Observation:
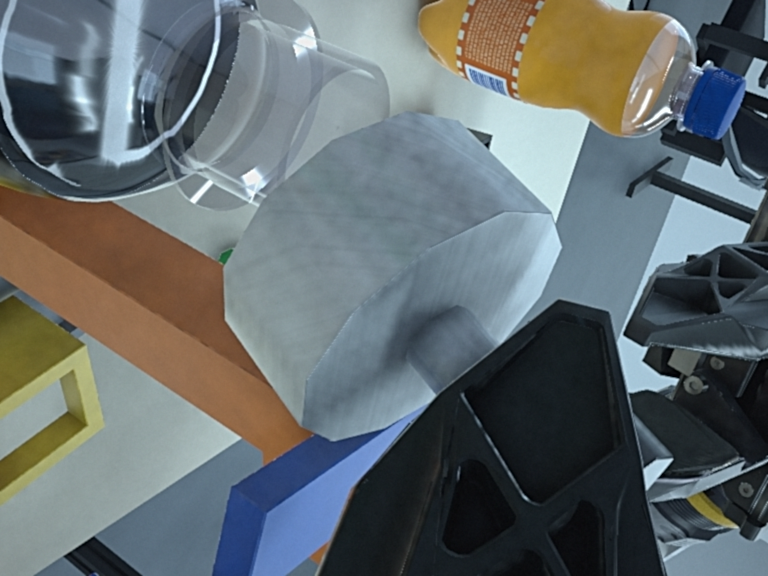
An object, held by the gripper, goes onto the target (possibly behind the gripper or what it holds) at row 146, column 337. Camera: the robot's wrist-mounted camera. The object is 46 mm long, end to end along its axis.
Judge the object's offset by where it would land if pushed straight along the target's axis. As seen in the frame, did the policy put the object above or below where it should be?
Below
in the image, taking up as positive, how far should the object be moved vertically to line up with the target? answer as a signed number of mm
+9.6 mm
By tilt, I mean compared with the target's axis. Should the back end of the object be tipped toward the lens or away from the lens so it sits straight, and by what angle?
Away from the lens, 6°
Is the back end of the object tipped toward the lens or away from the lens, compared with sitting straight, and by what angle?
Toward the lens, 6°
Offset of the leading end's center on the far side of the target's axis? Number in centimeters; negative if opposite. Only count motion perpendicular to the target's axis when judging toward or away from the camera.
-0.42
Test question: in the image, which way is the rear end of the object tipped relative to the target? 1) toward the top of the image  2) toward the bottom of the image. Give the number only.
2
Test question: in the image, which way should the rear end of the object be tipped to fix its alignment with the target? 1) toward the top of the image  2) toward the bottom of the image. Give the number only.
1
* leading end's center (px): [353, 234]
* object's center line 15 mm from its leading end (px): [422, 315]
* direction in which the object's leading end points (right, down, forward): [-0.58, -0.69, 0.44]
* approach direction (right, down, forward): [-0.81, -0.43, 0.41]
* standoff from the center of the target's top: 1.04 cm
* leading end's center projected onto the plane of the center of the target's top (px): [292, 203]
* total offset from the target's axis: 1.05 cm
